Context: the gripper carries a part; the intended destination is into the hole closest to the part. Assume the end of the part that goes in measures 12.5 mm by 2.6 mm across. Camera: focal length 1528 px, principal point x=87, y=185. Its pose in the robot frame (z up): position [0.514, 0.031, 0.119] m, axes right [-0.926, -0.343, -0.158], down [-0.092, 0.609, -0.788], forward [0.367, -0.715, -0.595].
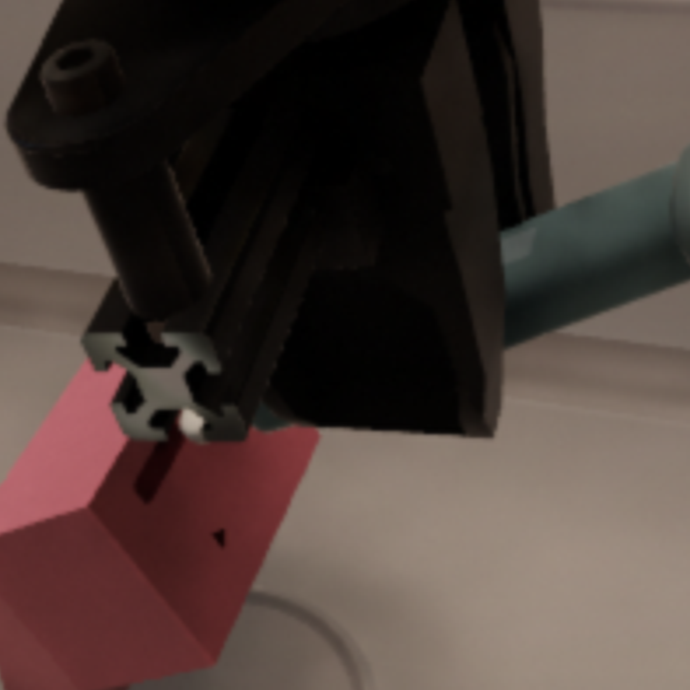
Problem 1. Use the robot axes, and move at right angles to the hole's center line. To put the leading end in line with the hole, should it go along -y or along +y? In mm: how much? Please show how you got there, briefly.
Move down in the image ≈ 4.3 mm, along [-0.44, 0.58, -0.68]
Move farther from the camera ≈ -0.2 mm, along [-0.32, -0.81, -0.49]
y: 4.3 × 0.58 + -0.2 × -0.81 = 2.7 mm
=> 2.7 mm +y
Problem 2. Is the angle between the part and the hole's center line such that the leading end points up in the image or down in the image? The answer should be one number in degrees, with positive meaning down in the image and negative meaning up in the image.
1
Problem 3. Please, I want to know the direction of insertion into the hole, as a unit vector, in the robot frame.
[0.84, 0.00, -0.54]
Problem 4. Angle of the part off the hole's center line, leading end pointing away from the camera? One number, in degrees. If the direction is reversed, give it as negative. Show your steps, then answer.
Leading end at x=187, y=415
50 mm back along its center line: x=532, y=281
If it were straight, that would be at x=542, y=289
The difference has a component of 5.6 px closer to the camera
At about 4.36 px/mm, that's 5.6 / 4.36 = 1.3 mm
Its rear end leans asin(1.3 / 50) = 1° that way, so its leading end points farther from the camera
=> 1
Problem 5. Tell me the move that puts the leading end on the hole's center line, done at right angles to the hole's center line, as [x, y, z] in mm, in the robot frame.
[-1.9, 2.7, -2.9]
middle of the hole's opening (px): x=160, y=461
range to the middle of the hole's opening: 19.5 cm
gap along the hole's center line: 6.4 mm
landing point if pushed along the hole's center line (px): x=149, y=428
